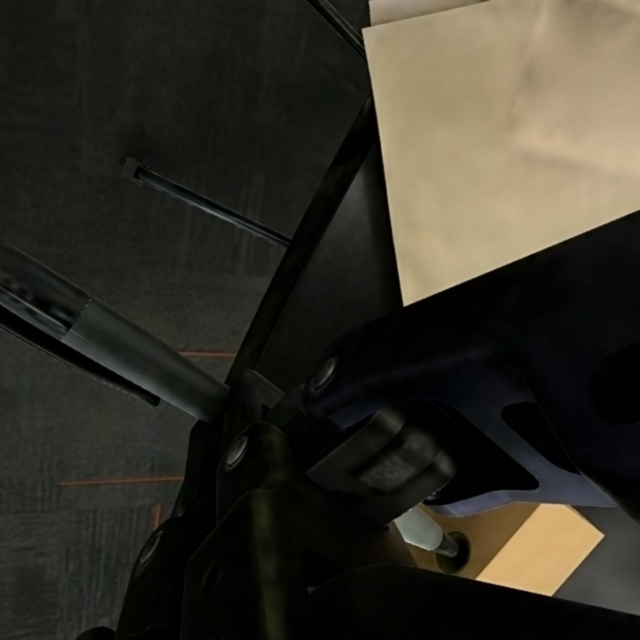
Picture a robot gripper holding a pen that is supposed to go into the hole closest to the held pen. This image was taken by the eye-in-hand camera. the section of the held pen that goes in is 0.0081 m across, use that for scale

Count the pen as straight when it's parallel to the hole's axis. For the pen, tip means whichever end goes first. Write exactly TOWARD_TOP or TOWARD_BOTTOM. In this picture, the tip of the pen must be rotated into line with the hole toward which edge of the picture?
TOWARD_TOP
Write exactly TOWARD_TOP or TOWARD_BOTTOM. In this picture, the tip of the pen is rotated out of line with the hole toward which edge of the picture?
TOWARD_BOTTOM
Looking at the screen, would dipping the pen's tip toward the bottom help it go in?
No
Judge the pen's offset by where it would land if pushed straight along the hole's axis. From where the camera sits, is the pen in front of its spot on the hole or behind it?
in front
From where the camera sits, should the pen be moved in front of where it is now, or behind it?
behind
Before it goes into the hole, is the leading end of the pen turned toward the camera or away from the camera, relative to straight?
toward
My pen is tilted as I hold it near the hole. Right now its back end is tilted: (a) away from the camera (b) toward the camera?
a
